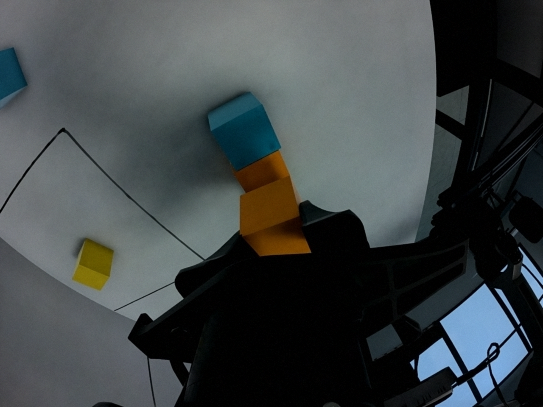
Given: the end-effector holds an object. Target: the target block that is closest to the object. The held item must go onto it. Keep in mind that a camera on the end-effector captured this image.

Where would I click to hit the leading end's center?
(274, 203)
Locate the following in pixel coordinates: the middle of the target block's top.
(265, 179)
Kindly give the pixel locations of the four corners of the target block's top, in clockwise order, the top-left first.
(232, 173), (279, 149), (294, 184), (253, 205)
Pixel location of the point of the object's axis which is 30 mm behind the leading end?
(279, 233)
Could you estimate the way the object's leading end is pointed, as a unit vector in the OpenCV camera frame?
[-0.09, -0.68, 0.73]
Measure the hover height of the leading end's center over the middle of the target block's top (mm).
23.6 mm
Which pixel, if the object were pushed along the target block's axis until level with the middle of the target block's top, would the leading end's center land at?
(266, 185)
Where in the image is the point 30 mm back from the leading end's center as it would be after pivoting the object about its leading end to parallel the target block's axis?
(288, 231)
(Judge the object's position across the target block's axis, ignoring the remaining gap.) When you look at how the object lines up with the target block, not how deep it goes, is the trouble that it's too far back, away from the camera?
Yes
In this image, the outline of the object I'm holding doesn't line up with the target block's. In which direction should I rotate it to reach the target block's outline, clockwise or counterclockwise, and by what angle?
Clockwise, 2°.
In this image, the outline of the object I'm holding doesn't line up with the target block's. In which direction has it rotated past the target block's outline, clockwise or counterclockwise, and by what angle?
Counterclockwise, 2°.
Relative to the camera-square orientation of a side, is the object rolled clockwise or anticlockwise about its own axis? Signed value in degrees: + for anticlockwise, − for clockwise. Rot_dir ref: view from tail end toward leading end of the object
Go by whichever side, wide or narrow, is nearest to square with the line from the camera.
17
